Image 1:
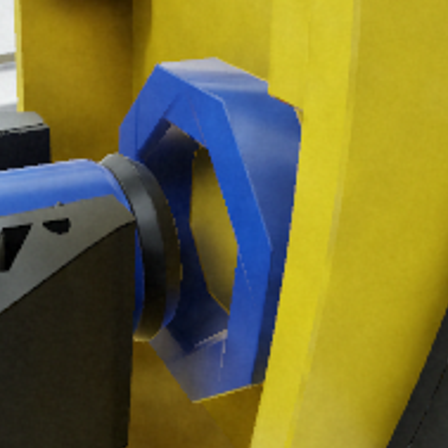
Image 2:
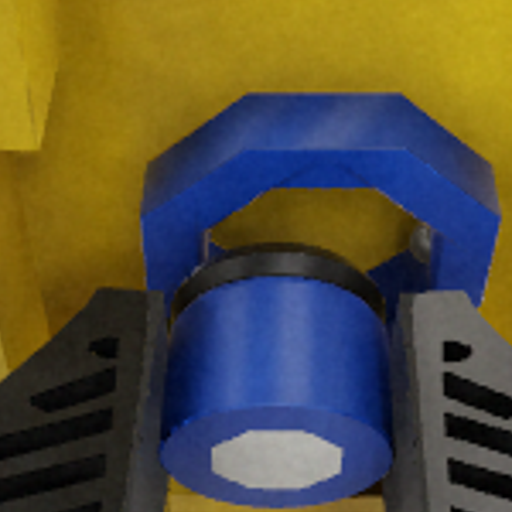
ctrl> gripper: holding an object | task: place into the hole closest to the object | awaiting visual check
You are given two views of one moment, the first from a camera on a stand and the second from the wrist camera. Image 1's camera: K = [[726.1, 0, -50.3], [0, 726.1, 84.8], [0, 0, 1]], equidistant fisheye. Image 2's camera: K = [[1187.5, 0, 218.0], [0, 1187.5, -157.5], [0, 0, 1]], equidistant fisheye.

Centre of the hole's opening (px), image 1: (177, 238)
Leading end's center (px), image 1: (146, 244)
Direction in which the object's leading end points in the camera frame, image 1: [0.98, -0.12, 0.13]
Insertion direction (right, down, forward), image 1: [0.98, -0.10, 0.15]
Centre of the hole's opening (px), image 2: (317, 269)
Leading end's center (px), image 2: (278, 296)
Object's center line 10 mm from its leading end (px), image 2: (277, 377)
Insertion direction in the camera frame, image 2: [0.04, -0.52, 0.86]
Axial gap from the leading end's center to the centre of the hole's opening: 1.9 mm
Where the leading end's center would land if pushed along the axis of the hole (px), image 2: (278, 282)
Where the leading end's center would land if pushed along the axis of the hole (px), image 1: (161, 241)
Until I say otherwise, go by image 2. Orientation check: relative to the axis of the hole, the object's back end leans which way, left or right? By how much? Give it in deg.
0 degrees
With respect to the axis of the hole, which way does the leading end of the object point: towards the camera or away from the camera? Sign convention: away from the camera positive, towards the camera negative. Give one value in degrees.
-2
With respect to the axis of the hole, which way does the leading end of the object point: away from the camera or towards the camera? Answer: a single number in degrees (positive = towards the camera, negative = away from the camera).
2
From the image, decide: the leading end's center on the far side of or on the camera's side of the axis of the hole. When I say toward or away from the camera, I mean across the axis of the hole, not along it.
Far side
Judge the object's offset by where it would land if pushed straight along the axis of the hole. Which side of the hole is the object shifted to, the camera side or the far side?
The far side, 2.2 mm.
